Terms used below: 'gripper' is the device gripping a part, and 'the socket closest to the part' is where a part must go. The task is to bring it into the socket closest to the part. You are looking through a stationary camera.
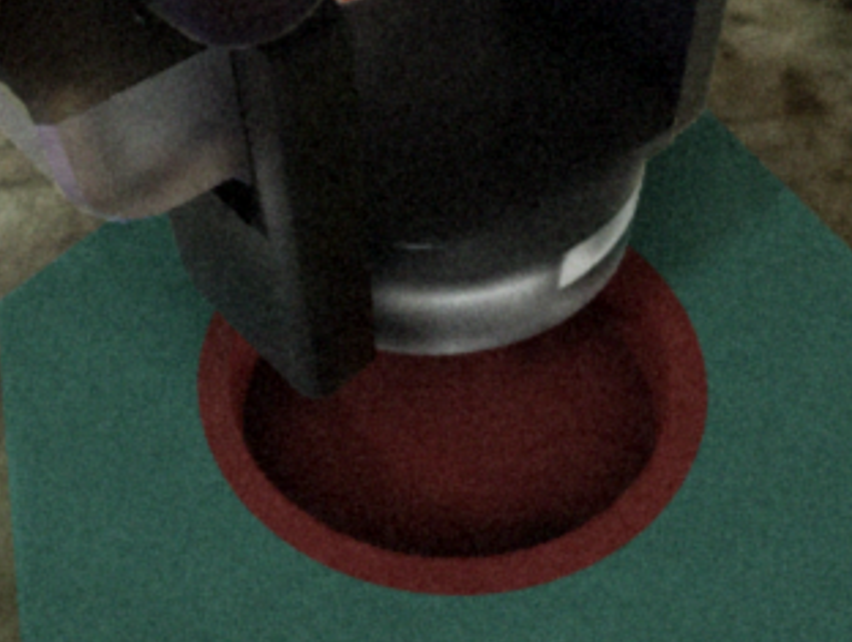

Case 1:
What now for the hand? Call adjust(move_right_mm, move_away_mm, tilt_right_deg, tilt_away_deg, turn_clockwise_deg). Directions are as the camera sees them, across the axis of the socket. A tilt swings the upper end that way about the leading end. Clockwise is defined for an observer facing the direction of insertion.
adjust(0.7, -14.8, -1, 1, 0)
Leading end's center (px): (429, 202)
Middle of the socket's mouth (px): (440, 353)
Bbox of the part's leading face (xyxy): [240, 85, 630, 357]
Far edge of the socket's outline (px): (435, 203)
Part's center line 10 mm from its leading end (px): (428, 129)
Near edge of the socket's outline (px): (446, 558)
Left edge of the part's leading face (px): (242, 206)
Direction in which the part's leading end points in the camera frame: [0.12, 0.69, 0.72]
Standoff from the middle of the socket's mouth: 6.4 mm
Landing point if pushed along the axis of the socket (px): (430, 244)
